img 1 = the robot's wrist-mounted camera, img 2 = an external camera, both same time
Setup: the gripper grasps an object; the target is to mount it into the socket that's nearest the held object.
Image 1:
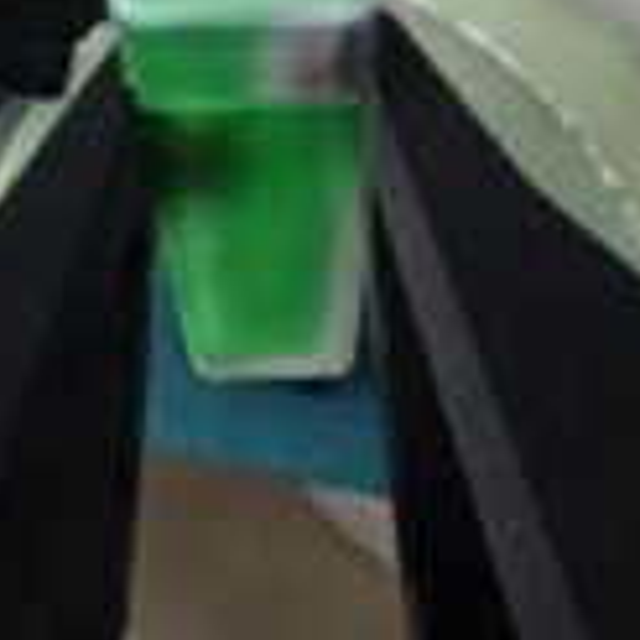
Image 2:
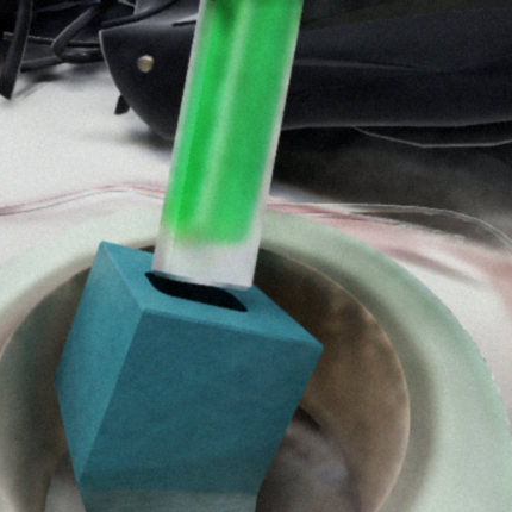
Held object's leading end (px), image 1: (272, 329)
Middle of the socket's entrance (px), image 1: (268, 332)
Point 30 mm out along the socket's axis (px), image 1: (266, 332)
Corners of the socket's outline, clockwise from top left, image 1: (196, 264), (358, 297), (344, 404), (176, 368)
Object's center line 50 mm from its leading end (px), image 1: (259, 161)
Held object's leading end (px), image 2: (201, 283)
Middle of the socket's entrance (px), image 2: (196, 291)
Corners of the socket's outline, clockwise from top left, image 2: (140, 269), (229, 290), (253, 314), (158, 293)
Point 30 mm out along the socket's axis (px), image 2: (253, 148)
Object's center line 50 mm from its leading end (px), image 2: (246, 36)
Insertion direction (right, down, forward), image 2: [-0.36, 0.91, 0.21]
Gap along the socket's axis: 1.9 mm
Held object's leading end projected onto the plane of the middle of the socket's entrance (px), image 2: (198, 291)
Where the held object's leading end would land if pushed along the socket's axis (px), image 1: (273, 329)
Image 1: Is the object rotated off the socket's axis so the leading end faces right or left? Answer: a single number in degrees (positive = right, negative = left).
1
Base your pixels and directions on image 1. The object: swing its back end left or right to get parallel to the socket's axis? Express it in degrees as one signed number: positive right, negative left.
1
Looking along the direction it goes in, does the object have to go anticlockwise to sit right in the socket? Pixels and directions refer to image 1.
No
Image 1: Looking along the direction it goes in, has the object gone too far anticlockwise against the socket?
Yes
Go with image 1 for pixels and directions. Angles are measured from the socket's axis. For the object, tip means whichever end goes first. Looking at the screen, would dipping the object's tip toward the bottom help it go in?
No
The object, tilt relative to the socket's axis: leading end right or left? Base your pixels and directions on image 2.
Right
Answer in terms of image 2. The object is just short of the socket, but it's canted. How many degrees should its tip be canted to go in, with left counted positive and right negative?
+11°
